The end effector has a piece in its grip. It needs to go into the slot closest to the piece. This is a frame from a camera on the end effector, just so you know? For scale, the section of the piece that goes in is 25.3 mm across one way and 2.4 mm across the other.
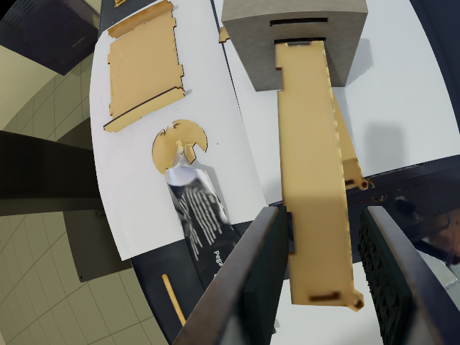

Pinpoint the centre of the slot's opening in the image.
(299, 40)
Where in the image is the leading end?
(299, 43)
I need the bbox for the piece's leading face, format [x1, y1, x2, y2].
[275, 40, 323, 46]
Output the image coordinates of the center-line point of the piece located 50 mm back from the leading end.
(305, 117)
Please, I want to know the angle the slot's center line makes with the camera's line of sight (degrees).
53.0°
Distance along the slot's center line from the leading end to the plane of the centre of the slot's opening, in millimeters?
1.5 mm
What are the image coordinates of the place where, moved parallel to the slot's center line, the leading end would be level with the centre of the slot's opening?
(299, 41)
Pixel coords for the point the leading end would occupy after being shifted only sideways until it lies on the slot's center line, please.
(299, 42)
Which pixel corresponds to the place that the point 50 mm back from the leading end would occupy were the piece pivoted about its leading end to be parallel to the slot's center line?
(304, 126)
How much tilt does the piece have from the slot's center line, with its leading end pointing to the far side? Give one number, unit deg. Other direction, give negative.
12.2
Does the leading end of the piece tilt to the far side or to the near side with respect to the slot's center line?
Far side
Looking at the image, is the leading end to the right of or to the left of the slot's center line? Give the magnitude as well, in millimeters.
Left, 0.3 mm
